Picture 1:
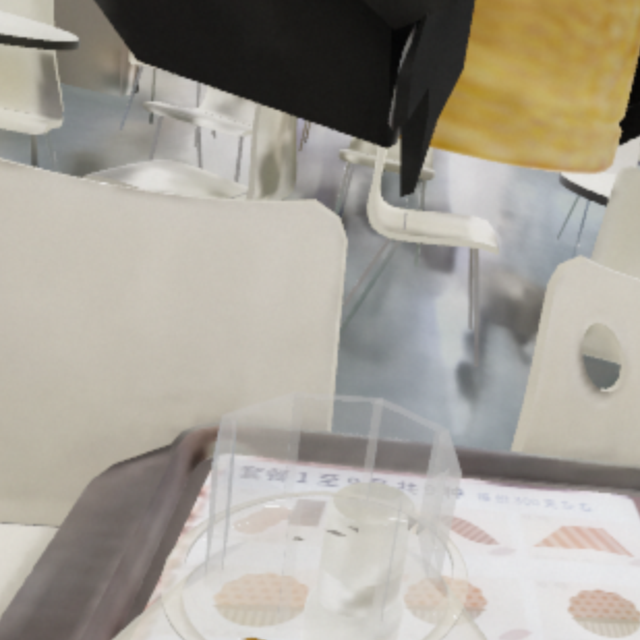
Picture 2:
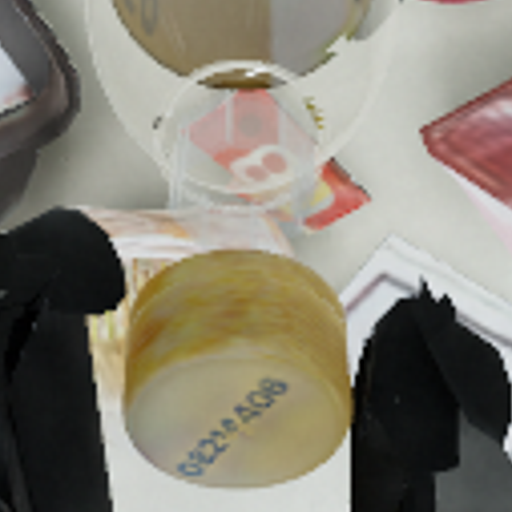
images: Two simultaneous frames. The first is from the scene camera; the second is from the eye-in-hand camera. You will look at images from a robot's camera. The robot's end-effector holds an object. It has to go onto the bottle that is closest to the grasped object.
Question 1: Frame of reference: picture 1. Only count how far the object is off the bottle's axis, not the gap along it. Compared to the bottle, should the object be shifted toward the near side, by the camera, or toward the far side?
Toward the far side, 2 mm.
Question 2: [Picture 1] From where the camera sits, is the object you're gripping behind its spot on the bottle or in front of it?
In front
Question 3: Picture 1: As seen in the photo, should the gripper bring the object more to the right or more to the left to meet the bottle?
It should bring it more to the left.
